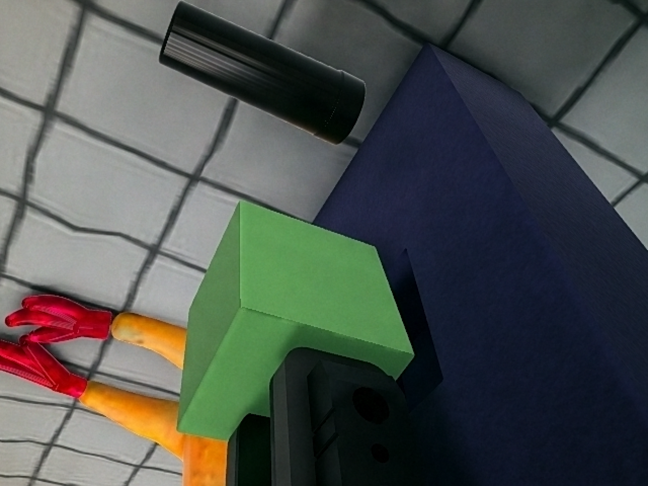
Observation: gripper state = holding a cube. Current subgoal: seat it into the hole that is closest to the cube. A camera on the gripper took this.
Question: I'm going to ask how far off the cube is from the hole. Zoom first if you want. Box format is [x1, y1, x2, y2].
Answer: [140, 96, 530, 486]
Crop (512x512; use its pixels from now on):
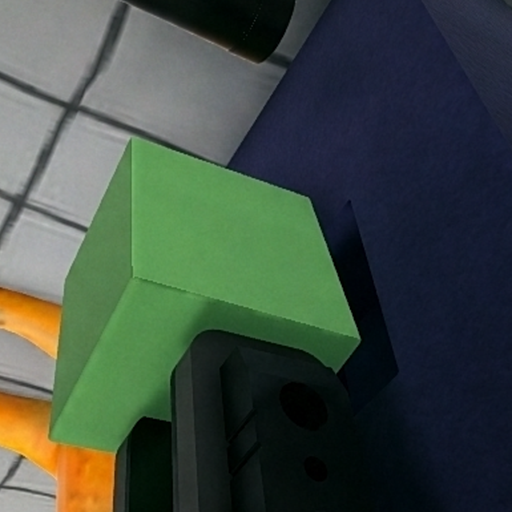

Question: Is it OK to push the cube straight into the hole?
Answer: No. Turn the cube 6.1° clockwise, as seen from its rear end. Then slide it straight in.

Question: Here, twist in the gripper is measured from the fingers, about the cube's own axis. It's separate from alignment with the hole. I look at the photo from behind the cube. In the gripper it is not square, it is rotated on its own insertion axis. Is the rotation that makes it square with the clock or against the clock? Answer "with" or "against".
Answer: with

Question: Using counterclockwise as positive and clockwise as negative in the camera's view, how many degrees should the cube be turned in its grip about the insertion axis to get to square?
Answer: -6.6°

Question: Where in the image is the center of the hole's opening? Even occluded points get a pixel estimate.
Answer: [313, 340]

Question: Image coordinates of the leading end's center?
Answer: [284, 331]

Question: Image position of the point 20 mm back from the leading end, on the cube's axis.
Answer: [180, 303]

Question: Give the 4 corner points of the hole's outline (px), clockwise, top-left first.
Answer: [349, 198], [399, 372], [273, 495], [255, 319]

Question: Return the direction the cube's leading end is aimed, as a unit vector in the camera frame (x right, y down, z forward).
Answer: [0.89, 0.30, 0.35]

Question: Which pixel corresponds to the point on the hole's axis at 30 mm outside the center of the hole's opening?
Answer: [158, 294]

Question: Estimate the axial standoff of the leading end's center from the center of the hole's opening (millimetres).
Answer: 6

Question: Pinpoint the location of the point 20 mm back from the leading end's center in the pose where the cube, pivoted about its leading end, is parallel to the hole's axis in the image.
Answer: [181, 300]

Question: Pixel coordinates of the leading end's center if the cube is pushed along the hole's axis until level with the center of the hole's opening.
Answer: [311, 339]
